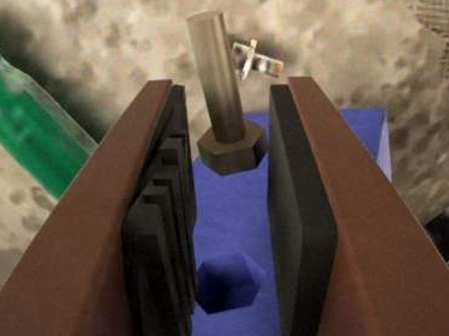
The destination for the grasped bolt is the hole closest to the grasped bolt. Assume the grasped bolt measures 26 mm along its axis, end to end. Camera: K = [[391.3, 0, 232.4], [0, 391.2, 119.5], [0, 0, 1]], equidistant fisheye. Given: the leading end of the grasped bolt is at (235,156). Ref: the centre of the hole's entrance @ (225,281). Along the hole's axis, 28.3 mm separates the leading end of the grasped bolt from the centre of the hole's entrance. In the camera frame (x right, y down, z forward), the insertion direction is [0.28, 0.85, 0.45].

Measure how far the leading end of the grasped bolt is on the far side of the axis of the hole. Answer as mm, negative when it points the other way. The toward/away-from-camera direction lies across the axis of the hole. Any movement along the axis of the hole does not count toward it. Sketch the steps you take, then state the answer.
Leading end at (235,156), hole at (225,281)
Gap along the axis ≈ 28.3 mm
Pushed straight in, it lands at (270,257)
Its miss has a component of 6.1 px to the far side
Scale that way ≈ 3.3 px/mm
Offset = 6.1 / 3.3 = 1.8 mm
So: 1.8
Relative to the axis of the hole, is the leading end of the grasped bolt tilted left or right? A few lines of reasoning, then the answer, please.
Leading end at (235,156)
20 mm back along its center line: (211,51)
If it were straight, that would be at (201,54)
The difference has a component of 10.8 px right
At about 6.25 px/mm, that's 10.8 / 6.25 = 1.7 mm
Its back end leans asin(1.7 / 20) = 5° that way, so its leading end points left
So: Left
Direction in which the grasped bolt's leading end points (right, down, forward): [0.19, 0.87, 0.46]
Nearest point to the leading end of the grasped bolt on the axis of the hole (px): (179,184)
